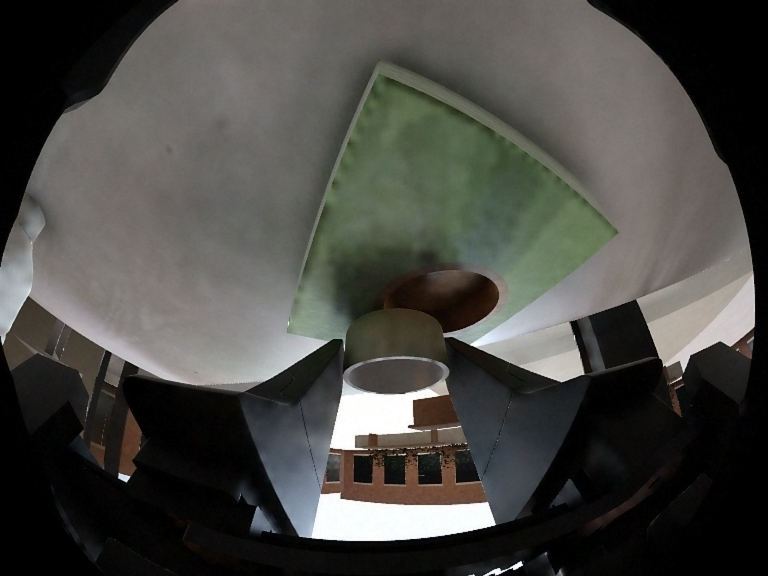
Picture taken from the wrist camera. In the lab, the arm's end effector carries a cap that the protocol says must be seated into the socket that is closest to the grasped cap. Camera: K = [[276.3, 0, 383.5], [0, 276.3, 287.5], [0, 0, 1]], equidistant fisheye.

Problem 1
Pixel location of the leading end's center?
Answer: (394, 333)
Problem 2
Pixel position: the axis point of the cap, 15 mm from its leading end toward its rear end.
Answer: (395, 368)
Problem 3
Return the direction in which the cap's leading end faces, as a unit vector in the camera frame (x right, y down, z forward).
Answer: [-0.01, -0.78, 0.63]
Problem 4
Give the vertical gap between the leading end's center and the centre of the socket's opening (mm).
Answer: 1.1 mm
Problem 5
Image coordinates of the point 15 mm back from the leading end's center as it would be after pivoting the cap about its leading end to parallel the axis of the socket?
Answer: (395, 368)
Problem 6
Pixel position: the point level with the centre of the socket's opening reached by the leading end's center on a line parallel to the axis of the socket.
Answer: (394, 330)
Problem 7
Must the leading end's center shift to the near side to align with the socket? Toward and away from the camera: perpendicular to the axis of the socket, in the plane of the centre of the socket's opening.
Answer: Yes
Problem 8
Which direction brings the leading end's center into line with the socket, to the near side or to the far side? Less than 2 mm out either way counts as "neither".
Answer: Near side
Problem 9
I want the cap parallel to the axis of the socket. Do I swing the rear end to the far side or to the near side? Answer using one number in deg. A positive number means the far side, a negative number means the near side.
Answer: 3
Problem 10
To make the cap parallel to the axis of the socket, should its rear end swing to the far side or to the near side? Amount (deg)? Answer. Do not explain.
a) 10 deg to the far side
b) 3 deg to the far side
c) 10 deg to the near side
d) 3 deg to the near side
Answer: b
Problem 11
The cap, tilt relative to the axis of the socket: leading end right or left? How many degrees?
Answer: Left, 1 deg
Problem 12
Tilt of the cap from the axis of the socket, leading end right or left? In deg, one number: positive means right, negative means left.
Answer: -1
